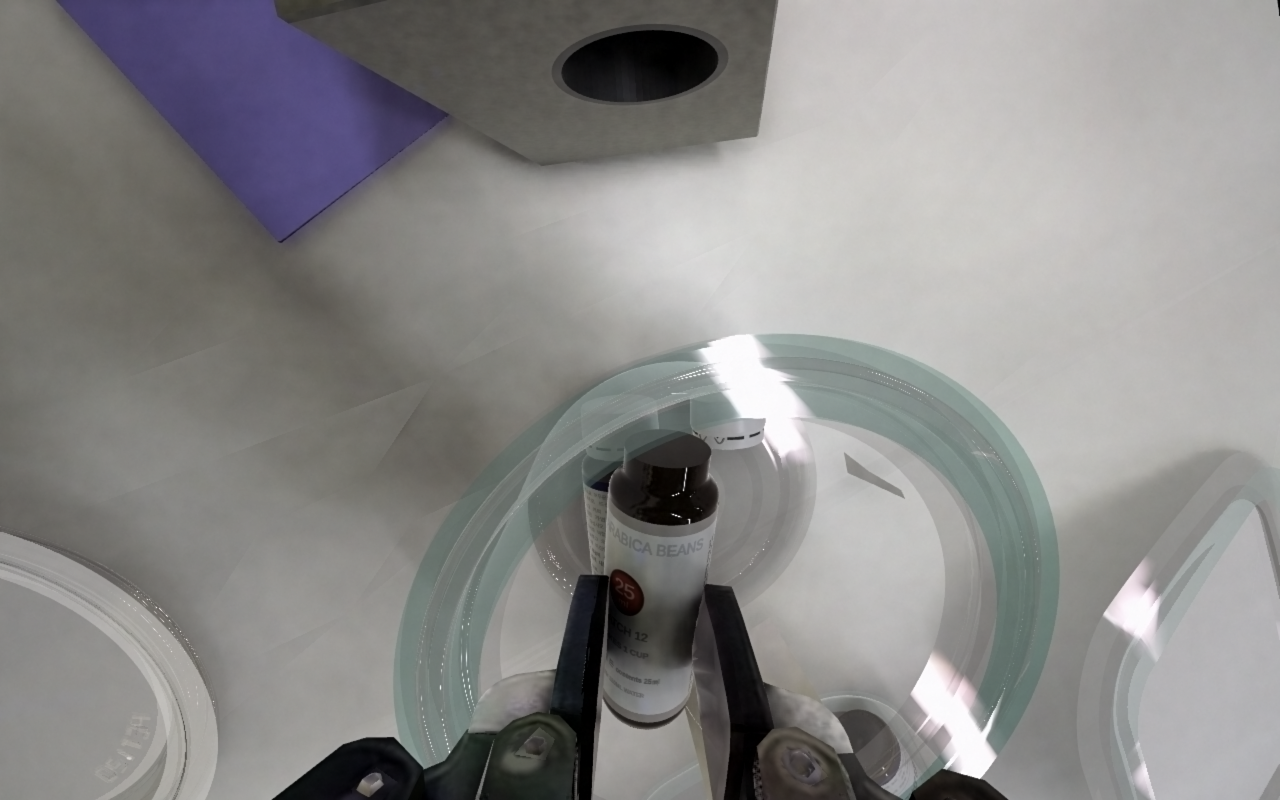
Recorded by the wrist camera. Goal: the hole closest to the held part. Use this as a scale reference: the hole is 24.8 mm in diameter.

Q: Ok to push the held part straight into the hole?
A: Not yet. Tilt the held part's back end 8° right and 6° closer to the camera, pivoting on its leading end. Shift the held part 0.8 mm left and 7.4 mm closer to the camera. Then push it straight in.

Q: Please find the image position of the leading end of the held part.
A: x=667, y=447

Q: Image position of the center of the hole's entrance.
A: x=639, y=72

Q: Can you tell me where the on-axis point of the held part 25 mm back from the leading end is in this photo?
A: x=658, y=545

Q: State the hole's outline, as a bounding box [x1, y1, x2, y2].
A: [561, 30, 718, 102]

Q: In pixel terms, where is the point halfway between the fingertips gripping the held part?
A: x=652, y=615

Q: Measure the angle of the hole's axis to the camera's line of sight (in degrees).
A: 69

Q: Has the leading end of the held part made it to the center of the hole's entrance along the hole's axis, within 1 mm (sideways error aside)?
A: No

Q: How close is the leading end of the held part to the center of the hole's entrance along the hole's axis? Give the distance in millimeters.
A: 66.3 mm

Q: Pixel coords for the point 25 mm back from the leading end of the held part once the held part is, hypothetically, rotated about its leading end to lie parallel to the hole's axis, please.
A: x=674, y=552

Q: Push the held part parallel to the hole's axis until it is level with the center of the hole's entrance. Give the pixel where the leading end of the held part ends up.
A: x=645, y=90
